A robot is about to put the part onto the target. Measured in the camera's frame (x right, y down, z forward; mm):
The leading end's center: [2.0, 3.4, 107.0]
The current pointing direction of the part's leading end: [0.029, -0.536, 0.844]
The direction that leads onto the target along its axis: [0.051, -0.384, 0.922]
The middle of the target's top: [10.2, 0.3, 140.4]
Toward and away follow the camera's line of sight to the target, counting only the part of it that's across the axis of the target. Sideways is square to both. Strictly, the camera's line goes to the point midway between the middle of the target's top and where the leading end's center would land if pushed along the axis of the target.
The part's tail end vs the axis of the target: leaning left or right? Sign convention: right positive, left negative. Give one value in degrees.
+1
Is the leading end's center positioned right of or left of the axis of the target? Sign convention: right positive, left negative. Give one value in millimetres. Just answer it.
-6.5
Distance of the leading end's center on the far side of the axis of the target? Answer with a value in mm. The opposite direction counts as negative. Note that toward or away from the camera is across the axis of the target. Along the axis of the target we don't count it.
-10.0
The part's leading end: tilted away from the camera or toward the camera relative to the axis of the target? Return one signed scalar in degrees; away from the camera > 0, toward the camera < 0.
-10
